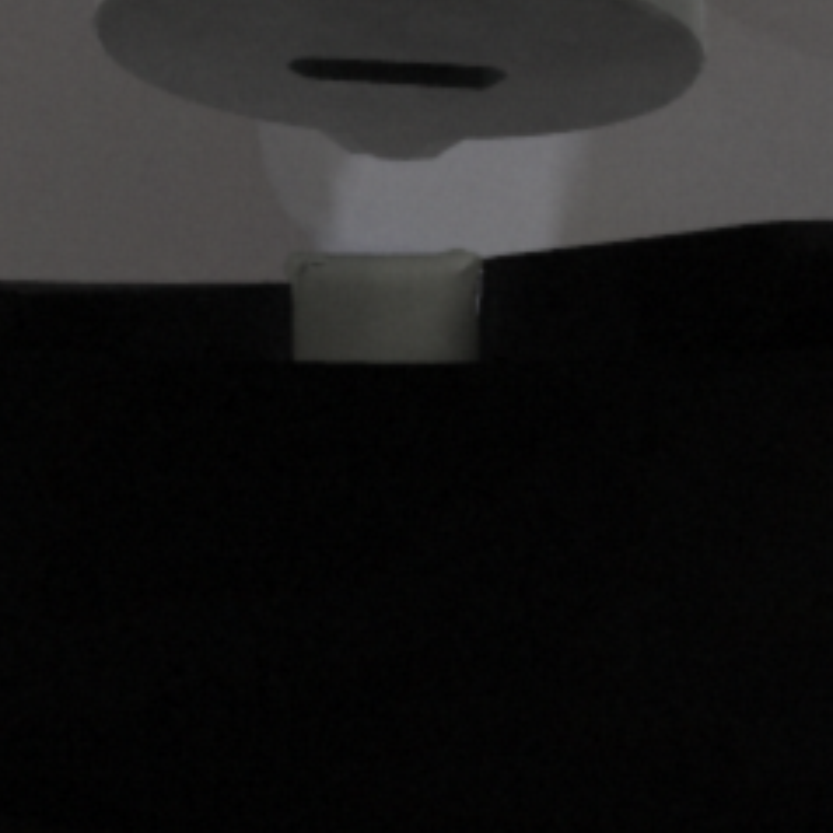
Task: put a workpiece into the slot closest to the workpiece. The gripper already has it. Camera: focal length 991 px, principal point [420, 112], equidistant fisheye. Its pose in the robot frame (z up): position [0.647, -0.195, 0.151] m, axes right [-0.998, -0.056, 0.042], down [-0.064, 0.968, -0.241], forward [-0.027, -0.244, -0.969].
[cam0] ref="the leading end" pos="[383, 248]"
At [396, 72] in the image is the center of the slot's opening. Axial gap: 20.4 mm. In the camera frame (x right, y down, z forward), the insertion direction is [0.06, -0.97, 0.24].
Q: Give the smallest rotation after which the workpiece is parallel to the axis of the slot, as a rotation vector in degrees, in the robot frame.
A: [11, 0, -4]
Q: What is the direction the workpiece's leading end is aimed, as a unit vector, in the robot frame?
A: [0.07, -0.98, 0.19]
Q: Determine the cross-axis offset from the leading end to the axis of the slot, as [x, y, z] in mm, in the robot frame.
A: [-0.3, 0.0, 0.5]
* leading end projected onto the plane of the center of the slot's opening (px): [394, 73]
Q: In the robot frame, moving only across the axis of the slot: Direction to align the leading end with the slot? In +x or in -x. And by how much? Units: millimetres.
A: 0.3 mm -x
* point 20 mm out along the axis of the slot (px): [385, 244]
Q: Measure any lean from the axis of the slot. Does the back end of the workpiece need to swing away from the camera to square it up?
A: No
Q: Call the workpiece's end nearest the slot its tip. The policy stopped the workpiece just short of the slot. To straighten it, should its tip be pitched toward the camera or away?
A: Its tip should be pitched away from the camera.
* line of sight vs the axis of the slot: 74°
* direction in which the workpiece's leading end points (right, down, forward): [0.00, -1.00, 0.05]
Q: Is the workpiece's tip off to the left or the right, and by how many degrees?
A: The left, 4°
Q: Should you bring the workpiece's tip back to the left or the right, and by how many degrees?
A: The right, 4°
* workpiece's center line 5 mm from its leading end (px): [383, 292]
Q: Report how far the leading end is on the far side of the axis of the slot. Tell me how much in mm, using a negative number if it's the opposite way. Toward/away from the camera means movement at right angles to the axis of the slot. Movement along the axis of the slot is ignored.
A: 0.5
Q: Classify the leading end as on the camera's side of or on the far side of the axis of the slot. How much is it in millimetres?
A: 0.5 mm to the far side
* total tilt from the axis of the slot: 12°
